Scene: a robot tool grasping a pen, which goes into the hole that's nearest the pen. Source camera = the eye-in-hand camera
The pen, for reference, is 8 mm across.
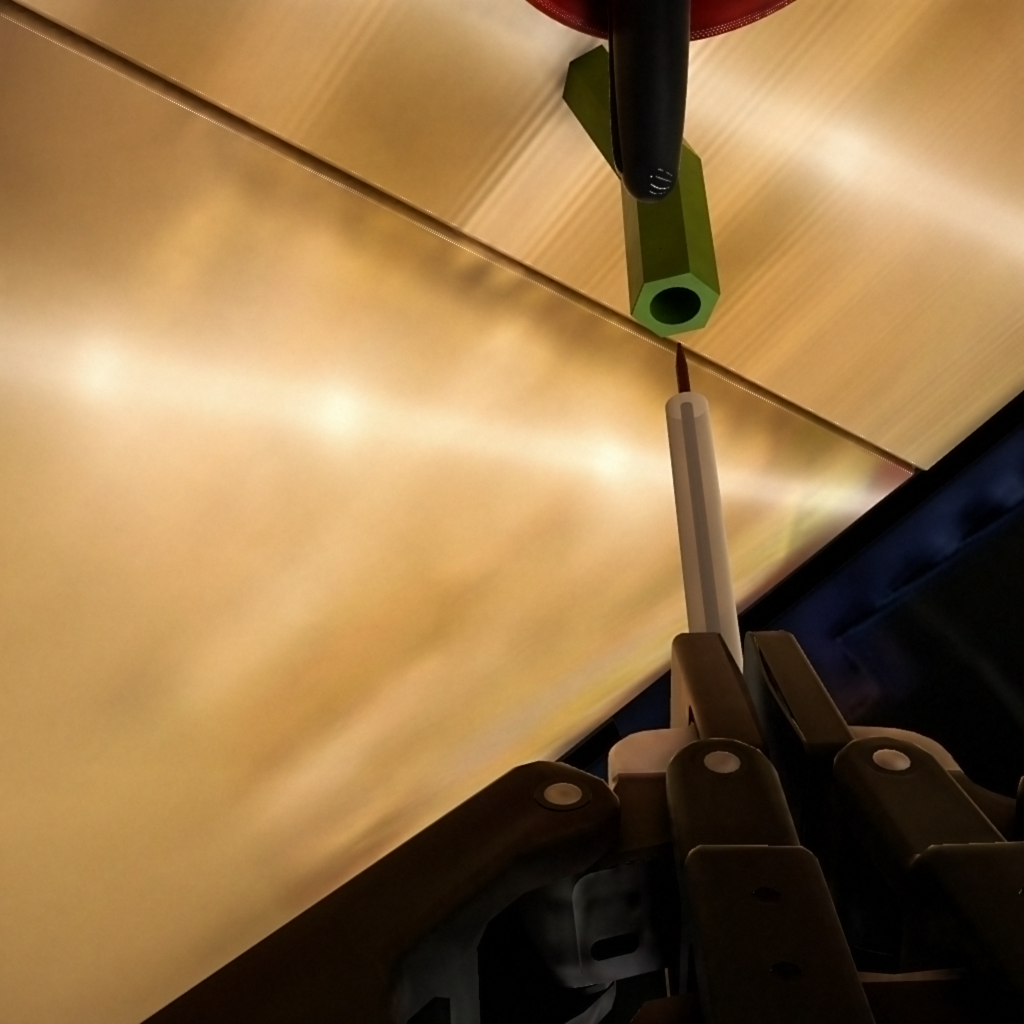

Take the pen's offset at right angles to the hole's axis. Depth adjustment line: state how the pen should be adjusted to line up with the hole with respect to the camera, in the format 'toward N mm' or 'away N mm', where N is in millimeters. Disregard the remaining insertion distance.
away 3.4 mm
